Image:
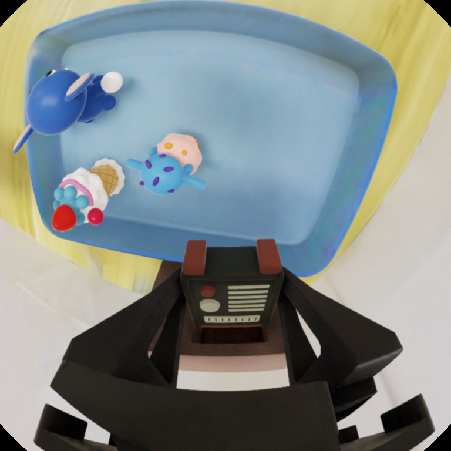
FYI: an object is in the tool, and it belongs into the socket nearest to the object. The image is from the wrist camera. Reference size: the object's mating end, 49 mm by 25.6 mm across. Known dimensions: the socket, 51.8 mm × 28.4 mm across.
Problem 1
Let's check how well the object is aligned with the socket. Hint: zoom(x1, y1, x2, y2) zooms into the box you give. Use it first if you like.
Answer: zoom(140, 240, 310, 410)
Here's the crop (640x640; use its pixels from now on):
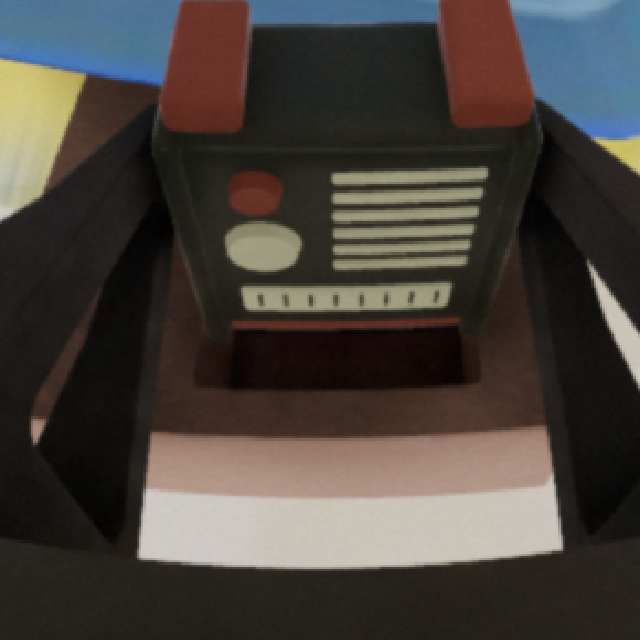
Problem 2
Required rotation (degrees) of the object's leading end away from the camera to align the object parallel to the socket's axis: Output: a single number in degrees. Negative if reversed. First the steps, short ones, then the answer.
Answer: Leading end at x=344, y=287
50 mm back along its center line: x=345, y=116
If it were straight, that would be at x=324, y=100
The difference has a component of 18.0 px toward the camera
At about 4.94 px/mm, that's 18.0 / 4.94 = 3.6 mm
Its rear end leans asin(3.6 / 50) = 4° that way, so its leading end points away from the camera
=> -4
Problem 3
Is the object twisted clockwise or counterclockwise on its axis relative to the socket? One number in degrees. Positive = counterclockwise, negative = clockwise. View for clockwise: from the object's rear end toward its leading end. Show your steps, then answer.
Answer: Across its leading end, its midline runs from x=217, y=286 to x=471, y=282
Matched to the socket, that would run from x=217, y=283 to x=471, y=285
So it's rolled about 1° counterclockwise
=> 1
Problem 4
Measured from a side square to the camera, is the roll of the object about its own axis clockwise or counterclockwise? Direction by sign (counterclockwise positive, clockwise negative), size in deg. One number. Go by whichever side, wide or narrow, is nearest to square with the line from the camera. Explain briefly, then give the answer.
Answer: Across its leading end, its midline runs from x=217, y=286 to x=471, y=282
Square to the camera, that would run from x=217, y=283 to x=471, y=285
So it's rolled about 1° counterclockwise
=> 1
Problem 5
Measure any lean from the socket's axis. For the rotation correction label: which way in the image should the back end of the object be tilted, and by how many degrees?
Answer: Left, 3°
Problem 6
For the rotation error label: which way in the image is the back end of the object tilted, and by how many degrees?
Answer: Right, 3°
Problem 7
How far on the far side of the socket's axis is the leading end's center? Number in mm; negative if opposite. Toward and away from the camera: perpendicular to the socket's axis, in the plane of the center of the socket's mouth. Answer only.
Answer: 5.5
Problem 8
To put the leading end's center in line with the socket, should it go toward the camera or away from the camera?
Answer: toward
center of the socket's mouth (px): x=336, y=323
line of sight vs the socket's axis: 30°
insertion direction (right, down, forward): [0.08, 0.84, 0.54]
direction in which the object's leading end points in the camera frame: [0.02, 0.80, 0.59]
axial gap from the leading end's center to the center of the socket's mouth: 4.0 mm
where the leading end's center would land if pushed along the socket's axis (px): x=345, y=298
